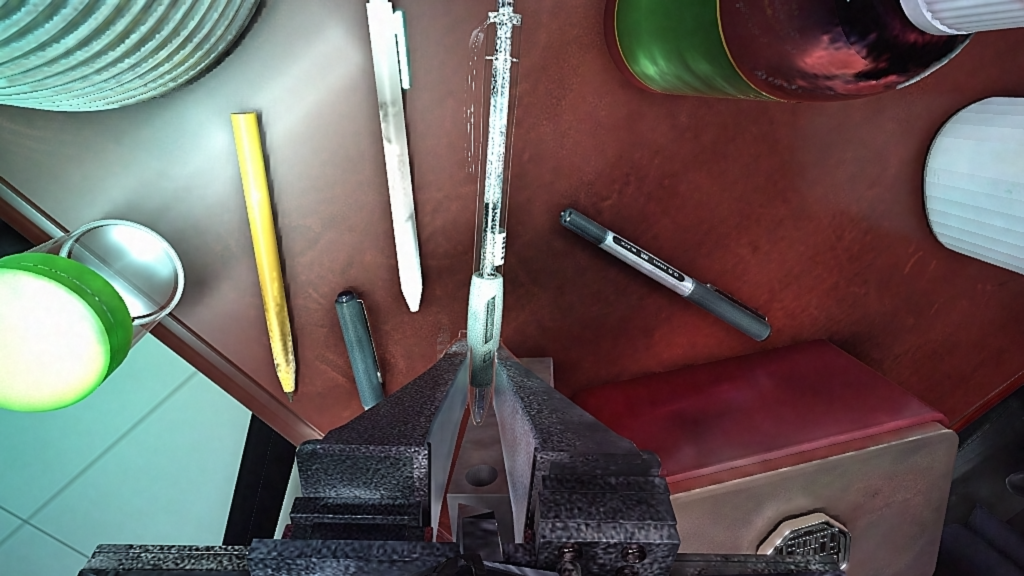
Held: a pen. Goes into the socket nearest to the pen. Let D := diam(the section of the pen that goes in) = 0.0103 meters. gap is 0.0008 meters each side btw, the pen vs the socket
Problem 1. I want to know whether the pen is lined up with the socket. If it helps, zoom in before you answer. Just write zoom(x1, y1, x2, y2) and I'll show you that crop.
zoom(380, 300, 600, 520)
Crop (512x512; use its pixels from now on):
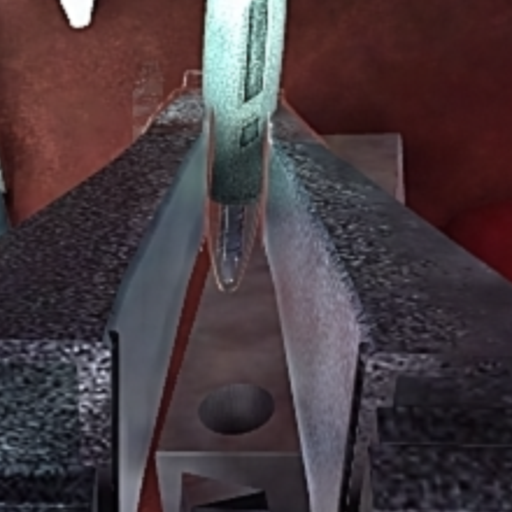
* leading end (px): (227, 287)
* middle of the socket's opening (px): (236, 408)
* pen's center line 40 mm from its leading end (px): (243, 47)
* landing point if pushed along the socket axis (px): (239, 397)
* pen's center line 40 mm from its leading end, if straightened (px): (200, 49)

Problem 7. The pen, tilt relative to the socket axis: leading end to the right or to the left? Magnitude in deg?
left, 9 degrees

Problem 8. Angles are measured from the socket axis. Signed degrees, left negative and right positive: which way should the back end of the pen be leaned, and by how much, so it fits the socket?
-9°

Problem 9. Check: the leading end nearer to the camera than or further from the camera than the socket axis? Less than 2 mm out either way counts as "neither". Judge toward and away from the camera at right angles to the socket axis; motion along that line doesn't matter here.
further

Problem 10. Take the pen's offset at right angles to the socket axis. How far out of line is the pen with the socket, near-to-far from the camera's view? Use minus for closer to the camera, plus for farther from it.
+2.5 mm

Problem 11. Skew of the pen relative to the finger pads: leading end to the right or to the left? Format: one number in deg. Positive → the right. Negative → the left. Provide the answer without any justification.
-1
